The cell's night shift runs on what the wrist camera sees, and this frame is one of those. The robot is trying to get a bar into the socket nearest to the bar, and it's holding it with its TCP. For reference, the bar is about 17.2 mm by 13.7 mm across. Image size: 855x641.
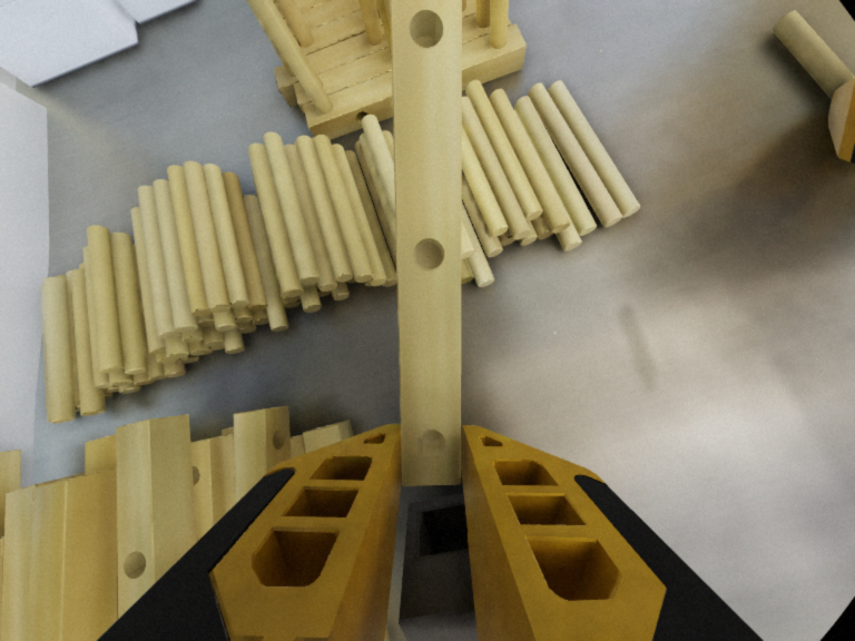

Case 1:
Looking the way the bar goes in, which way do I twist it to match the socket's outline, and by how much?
Clockwise, 4°
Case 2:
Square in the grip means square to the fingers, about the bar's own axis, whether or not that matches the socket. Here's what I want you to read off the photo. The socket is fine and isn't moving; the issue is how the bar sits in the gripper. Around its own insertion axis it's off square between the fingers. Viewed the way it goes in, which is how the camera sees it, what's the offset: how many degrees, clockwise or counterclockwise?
2 degrees counterclockwise
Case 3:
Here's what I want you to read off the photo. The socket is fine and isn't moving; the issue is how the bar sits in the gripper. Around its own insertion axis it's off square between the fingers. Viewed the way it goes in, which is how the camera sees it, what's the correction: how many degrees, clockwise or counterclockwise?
2 degrees clockwise
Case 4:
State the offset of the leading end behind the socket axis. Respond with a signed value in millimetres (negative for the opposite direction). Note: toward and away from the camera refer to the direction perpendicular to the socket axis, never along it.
2.4
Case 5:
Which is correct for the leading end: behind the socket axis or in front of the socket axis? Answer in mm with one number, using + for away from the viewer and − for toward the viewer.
2.4
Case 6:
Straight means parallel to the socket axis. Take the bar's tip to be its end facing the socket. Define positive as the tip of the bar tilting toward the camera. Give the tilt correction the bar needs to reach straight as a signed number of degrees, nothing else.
-7
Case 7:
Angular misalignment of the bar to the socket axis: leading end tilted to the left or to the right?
Left
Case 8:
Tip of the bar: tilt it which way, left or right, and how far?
17° to the right
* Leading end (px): (430, 471)
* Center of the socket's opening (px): (446, 528)
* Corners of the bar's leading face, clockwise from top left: (404, 459), (455, 458), (460, 485), (402, 487)
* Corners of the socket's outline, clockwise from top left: (420, 512), (471, 502), (477, 546), (419, 556)
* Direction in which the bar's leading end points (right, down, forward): [0.01, 0.99, 0.13]
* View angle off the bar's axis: 56°
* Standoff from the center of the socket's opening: 21.7 mm
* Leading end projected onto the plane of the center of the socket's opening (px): (448, 520)
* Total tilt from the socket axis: 19°
